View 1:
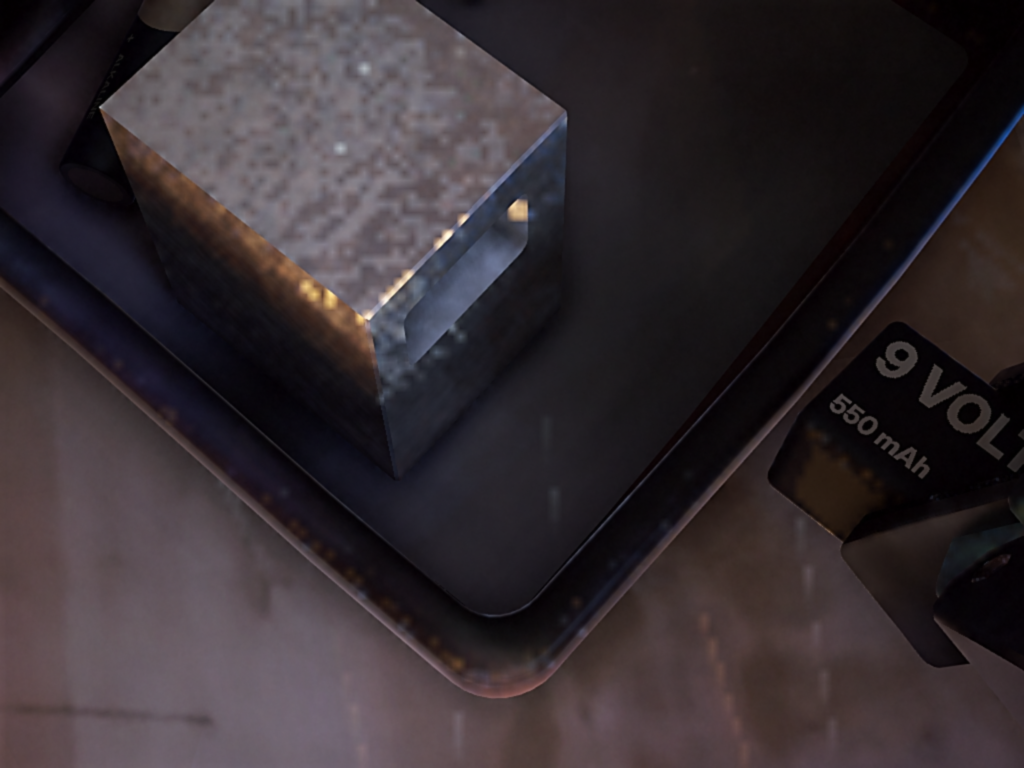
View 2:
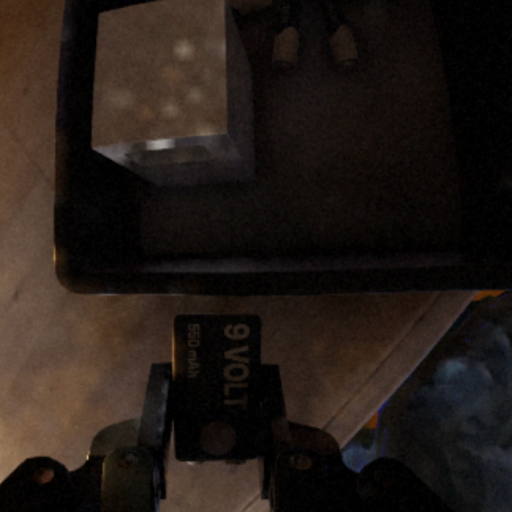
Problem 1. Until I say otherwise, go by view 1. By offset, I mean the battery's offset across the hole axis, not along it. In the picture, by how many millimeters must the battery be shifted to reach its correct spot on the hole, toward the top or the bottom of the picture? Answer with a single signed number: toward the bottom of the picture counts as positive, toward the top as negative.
+17.9 mm
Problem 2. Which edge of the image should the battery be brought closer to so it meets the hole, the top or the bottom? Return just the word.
bottom
